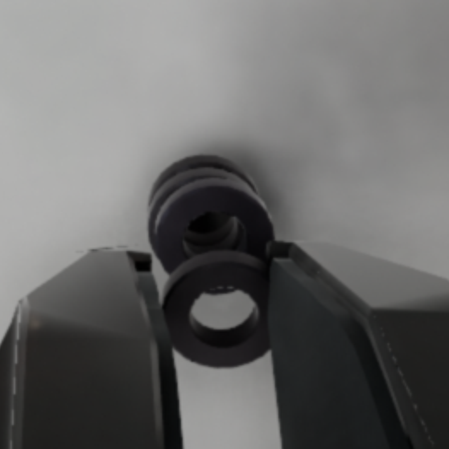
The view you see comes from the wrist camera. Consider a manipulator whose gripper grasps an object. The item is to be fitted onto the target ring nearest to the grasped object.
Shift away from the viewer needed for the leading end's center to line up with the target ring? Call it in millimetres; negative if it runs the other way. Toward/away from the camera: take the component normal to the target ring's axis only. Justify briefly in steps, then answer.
Leading end at [221, 301], target ring at [215, 242]
Gap along the axis ≈ 5.2 mm
Pushed straight on, it lands at [216, 271]
Its miss has a component of 28.3 px away from the viewer
Scale that way ≈ 11.44 px/mm
Offset = 28.3 / 11.44 = 2.5 mm
So: -2.5
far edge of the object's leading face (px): [230, 353]
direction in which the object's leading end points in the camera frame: [0.01, -0.37, 0.93]
